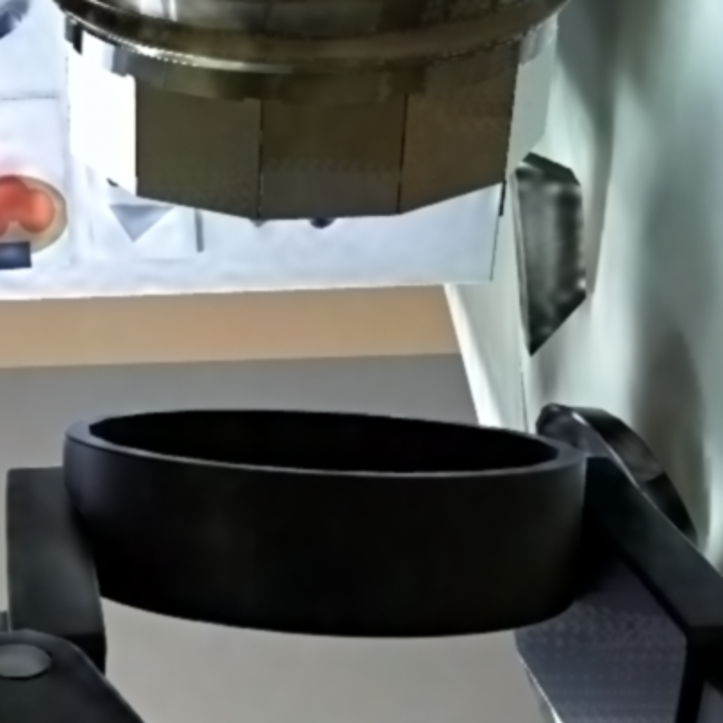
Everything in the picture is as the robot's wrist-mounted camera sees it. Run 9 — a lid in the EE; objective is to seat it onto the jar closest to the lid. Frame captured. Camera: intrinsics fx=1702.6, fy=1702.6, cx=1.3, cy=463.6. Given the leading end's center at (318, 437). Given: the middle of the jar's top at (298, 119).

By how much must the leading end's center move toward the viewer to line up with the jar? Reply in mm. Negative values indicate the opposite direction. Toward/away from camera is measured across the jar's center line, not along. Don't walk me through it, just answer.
-8.0
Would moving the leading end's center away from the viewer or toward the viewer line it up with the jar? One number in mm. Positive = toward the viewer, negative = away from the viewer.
-8.0
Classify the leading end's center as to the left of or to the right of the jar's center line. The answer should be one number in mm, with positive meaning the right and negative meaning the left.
3.2
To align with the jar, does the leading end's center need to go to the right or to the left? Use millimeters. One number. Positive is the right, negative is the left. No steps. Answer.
-3.2
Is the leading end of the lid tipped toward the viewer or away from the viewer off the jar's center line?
away
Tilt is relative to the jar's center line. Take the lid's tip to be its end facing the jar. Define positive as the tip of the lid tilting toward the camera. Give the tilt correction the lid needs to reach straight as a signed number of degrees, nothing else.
25.4
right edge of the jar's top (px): (541, 122)
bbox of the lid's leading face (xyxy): [64, 407, 584, 476]
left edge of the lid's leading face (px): (66, 424)
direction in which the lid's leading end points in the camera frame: [0.03, -0.99, -0.15]
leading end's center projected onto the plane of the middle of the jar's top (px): (333, 156)
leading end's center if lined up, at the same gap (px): (286, 391)
